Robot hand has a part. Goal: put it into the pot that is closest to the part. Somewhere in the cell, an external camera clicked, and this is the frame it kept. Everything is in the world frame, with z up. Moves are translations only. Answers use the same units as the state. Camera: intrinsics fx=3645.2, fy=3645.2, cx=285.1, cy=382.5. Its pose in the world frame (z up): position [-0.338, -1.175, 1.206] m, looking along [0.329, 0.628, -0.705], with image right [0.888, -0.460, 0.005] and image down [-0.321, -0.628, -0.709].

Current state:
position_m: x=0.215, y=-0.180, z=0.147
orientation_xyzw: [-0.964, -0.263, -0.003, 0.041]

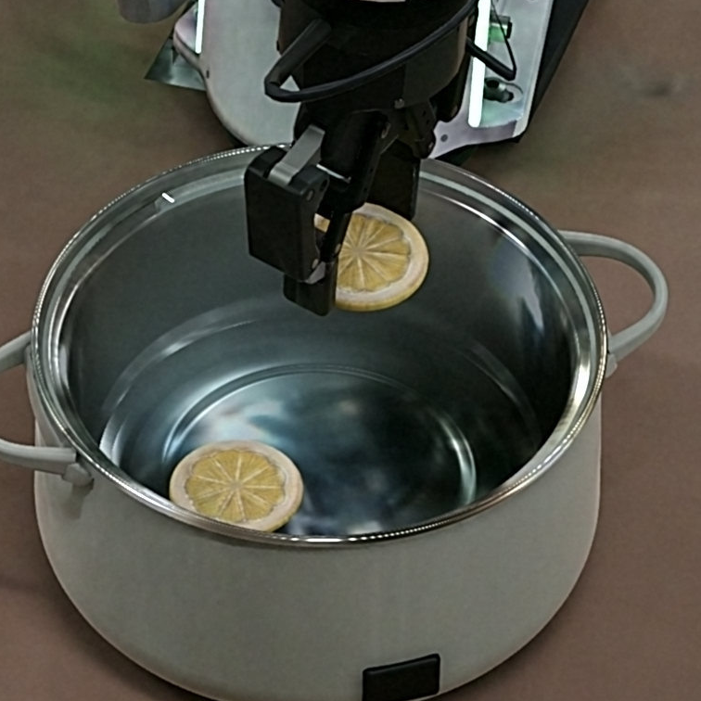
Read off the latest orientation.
[-0.964, -0.263, -0.003, 0.041]
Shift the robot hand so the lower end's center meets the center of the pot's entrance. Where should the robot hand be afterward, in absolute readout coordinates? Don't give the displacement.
x=0.193, y=-0.189, z=0.111
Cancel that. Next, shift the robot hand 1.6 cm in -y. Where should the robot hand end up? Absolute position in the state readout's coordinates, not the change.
x=0.215, y=-0.196, z=0.147
